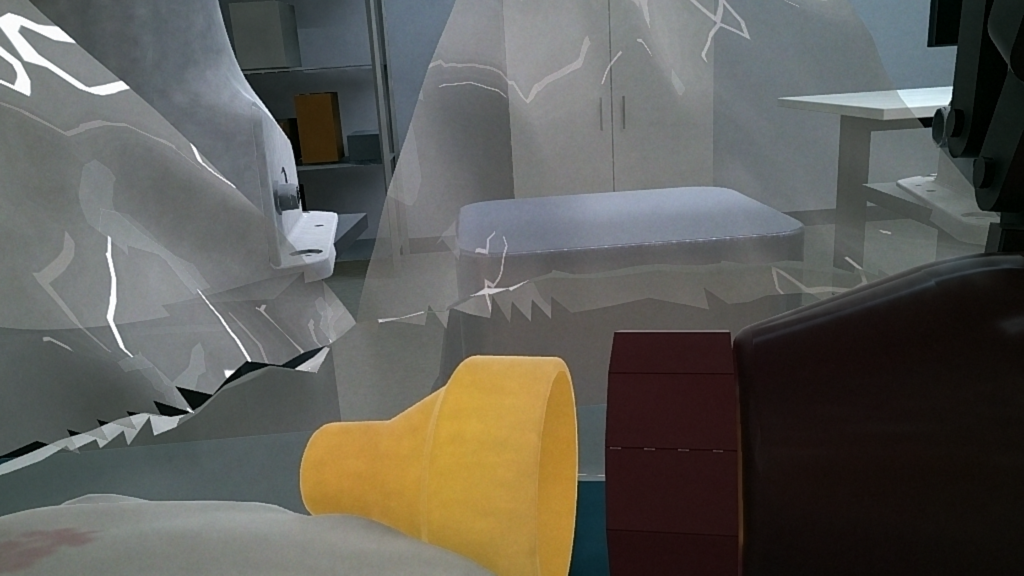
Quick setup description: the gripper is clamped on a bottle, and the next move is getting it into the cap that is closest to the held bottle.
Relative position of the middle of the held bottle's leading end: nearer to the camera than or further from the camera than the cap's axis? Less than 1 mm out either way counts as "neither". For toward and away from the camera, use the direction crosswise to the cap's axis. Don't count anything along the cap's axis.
Nearer

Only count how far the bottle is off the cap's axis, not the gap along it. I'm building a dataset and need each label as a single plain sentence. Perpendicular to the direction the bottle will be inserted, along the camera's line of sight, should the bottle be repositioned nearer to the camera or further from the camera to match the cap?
It should be repositioned further from the camera.

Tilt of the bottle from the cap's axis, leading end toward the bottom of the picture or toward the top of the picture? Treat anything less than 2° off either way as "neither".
neither

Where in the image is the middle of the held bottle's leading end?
(618, 459)

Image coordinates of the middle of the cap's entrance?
(559, 484)

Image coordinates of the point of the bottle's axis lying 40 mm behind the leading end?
(930, 470)

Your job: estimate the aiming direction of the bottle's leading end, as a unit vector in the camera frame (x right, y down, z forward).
[-0.97, 0.01, 0.23]

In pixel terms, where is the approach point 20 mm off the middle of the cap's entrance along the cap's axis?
(679, 491)

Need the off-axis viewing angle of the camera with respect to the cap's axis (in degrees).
80°

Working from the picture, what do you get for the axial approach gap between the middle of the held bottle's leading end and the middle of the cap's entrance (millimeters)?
12 mm

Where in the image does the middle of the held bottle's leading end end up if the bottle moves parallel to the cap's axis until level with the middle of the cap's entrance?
(534, 455)
